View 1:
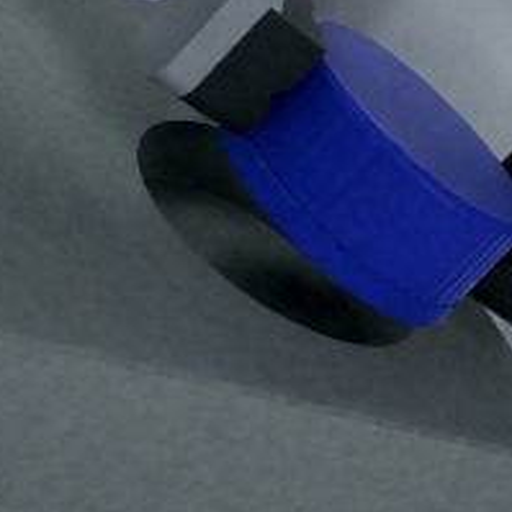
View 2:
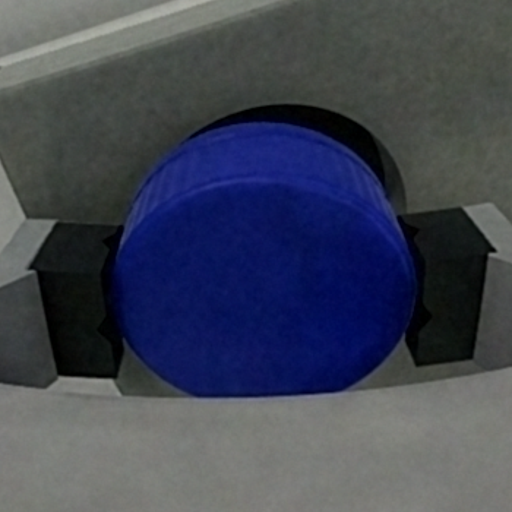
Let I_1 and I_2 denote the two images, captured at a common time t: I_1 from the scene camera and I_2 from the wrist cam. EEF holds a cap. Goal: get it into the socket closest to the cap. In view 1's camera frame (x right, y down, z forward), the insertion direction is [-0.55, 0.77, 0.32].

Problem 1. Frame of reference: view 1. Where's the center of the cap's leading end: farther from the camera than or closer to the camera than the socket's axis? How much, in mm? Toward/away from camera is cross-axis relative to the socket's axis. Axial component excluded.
0 mm

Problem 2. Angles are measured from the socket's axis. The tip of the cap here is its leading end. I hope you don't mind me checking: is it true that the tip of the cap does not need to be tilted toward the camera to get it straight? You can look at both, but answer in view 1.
Yes

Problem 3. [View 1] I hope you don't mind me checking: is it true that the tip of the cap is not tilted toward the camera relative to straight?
No

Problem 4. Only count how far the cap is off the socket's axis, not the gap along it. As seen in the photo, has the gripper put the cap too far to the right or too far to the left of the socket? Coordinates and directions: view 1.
It has put it too far to the right.

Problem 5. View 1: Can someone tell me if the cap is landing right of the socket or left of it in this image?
It's landing right of it.

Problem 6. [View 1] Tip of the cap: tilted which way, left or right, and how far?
8° to the left

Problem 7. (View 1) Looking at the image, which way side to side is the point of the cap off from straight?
Left
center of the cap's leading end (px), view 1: [331, 212]
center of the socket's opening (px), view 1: [281, 227]
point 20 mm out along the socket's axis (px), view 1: [363, 114]
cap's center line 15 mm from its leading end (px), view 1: [407, 135]
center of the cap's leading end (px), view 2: [260, 242]
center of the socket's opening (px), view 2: [277, 232]
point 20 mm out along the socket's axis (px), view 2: [305, 299]
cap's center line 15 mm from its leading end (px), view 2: [263, 298]
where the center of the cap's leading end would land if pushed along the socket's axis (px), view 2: [254, 224]
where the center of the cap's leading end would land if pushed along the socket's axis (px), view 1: [306, 247]

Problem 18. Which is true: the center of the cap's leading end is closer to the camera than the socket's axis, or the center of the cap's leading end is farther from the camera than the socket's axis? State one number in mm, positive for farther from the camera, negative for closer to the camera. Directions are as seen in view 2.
-3
